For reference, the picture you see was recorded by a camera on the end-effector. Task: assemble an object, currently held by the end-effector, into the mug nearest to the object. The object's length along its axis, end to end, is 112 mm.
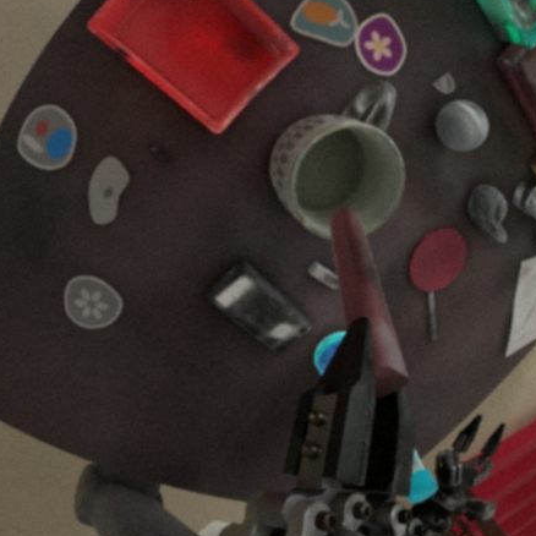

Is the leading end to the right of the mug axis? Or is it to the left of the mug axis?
left

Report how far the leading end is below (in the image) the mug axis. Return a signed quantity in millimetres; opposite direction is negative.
3

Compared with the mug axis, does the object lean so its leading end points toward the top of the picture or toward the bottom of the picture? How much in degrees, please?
up, 8°

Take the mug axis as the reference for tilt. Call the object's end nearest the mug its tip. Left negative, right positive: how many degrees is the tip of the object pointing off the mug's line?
14°

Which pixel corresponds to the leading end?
(344, 220)

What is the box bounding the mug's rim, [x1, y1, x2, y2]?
[295, 127, 400, 236]

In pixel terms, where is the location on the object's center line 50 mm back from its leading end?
(356, 272)

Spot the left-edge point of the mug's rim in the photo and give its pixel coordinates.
(294, 191)

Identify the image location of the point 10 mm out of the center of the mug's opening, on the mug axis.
(355, 187)

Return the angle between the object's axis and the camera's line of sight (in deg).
30°

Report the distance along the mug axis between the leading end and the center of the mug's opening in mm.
65 mm

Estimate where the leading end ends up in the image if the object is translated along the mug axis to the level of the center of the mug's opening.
(313, 192)

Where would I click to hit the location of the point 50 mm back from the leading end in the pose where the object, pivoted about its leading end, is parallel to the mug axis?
(383, 255)
